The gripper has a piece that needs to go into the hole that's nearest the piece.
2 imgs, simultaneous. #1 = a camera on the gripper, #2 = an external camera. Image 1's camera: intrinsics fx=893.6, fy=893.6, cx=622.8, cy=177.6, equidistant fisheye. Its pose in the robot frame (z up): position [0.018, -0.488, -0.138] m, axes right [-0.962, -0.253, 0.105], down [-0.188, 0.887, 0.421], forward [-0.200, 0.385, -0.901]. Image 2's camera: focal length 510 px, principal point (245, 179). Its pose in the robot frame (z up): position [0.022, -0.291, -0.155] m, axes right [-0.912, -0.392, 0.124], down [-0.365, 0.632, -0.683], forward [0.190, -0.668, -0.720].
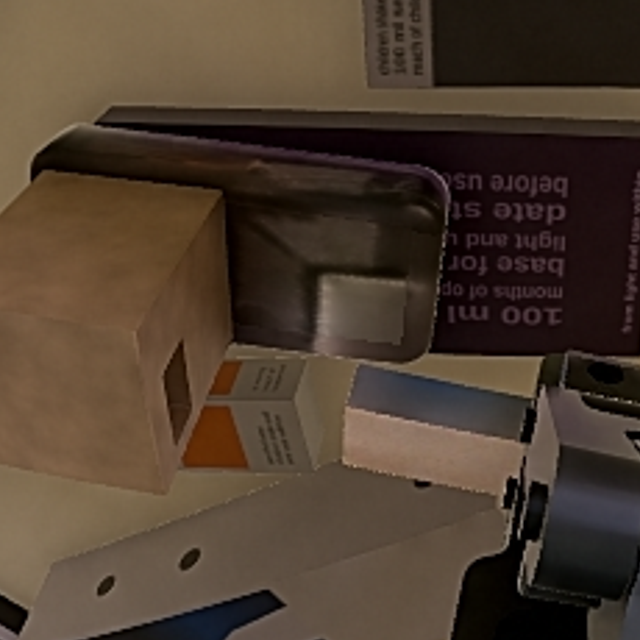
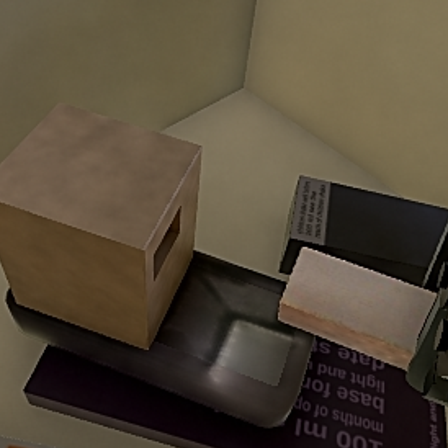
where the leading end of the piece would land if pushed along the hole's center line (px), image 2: (167, 242)
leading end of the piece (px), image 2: (289, 282)
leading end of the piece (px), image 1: (349, 413)
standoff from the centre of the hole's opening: 35.6 mm
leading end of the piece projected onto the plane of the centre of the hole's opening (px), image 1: (177, 392)
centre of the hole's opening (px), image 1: (178, 393)
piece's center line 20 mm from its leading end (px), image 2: (361, 310)
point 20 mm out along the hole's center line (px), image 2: (235, 265)
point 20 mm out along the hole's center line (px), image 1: (272, 405)
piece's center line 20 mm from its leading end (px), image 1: (449, 434)
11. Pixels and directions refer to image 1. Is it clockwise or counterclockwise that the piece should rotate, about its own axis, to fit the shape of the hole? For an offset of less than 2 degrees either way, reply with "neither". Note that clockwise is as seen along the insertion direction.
clockwise
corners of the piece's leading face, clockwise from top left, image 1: (358, 361), (354, 420), (341, 464), (344, 406)
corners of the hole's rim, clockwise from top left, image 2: (181, 204), (179, 232), (153, 282), (153, 255)
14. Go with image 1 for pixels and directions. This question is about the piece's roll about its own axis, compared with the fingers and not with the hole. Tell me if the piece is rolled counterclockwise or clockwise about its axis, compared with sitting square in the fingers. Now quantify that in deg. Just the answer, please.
11 degrees counterclockwise
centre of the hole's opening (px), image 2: (167, 243)
